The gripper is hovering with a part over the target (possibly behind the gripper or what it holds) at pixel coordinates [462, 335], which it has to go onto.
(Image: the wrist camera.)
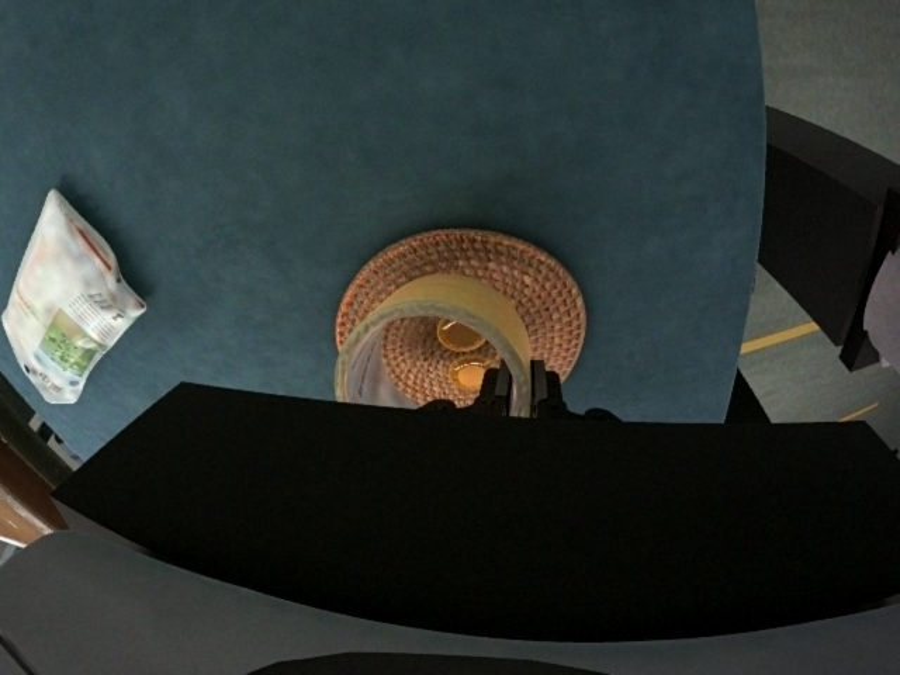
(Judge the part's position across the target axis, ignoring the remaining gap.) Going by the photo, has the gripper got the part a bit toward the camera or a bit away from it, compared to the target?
A bit toward the camera, 3.0 mm.

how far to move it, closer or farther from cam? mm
farther, 3.0 mm

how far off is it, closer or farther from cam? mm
closer, 3.0 mm

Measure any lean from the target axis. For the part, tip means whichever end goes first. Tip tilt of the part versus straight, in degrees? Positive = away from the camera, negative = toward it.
+18°

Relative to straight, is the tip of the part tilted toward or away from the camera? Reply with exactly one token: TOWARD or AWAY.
AWAY

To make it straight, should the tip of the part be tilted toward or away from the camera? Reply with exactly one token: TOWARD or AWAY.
TOWARD

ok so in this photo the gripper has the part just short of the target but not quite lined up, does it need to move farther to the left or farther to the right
farther to the right

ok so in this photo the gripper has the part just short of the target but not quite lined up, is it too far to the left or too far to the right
too far to the left

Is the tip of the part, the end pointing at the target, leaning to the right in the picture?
Yes

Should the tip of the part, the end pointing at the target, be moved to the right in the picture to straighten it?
No

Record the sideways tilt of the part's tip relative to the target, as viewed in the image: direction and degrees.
Right, 9°
